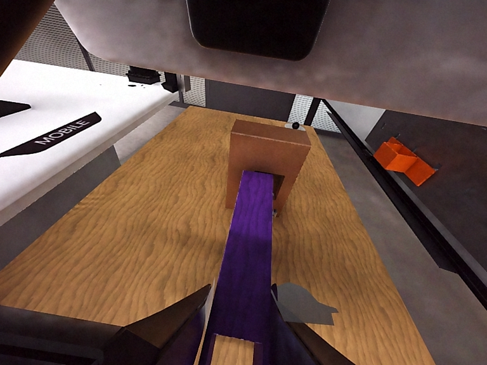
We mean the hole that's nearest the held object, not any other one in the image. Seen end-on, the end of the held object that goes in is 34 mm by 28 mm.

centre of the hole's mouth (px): (265, 186)
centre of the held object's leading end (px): (255, 184)
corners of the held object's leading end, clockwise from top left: (243, 169), (273, 174), (266, 198), (241, 194)
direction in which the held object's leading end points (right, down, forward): [0.14, -0.68, 0.72]
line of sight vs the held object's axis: 44.1 degrees
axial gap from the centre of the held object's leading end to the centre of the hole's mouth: 0.5 cm
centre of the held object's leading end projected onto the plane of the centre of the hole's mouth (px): (256, 181)
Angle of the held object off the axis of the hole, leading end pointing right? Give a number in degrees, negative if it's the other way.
1.2
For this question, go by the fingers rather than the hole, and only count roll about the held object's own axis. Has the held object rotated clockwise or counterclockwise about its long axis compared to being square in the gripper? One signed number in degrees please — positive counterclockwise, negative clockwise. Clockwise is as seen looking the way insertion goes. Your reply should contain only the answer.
2.9
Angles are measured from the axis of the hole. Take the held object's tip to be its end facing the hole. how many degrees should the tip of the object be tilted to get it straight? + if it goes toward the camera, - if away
-1.7°
